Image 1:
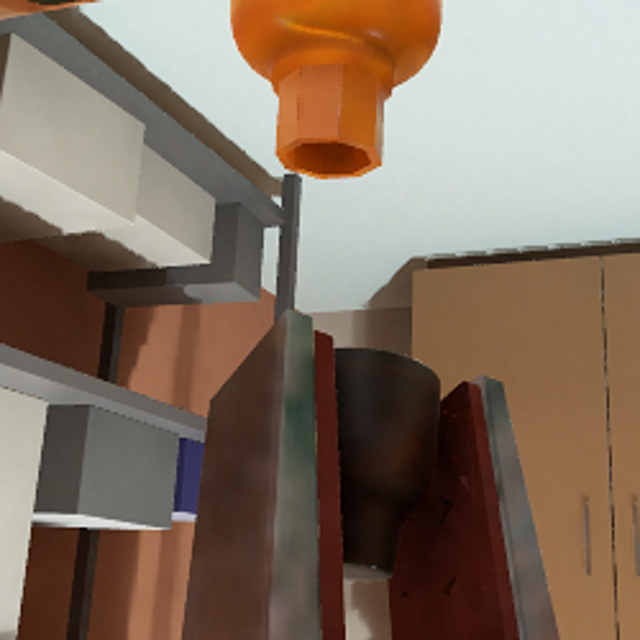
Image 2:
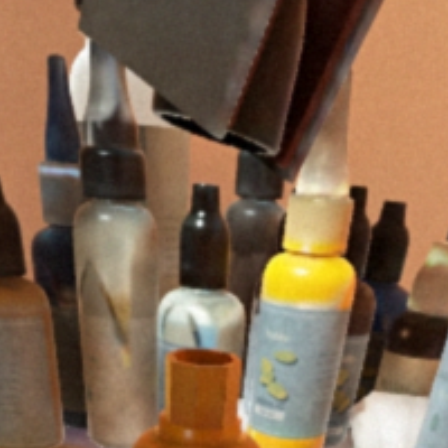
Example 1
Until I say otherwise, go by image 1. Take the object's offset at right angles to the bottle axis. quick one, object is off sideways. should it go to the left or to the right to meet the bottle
to the left

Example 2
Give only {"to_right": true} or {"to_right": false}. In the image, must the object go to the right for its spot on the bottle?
{"to_right": false}

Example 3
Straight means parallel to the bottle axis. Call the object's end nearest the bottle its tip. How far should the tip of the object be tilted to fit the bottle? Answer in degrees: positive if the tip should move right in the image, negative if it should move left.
-3°

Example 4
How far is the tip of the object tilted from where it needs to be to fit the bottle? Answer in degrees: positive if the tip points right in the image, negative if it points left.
+3°

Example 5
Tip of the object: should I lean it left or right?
Left.

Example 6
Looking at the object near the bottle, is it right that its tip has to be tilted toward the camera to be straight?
Yes
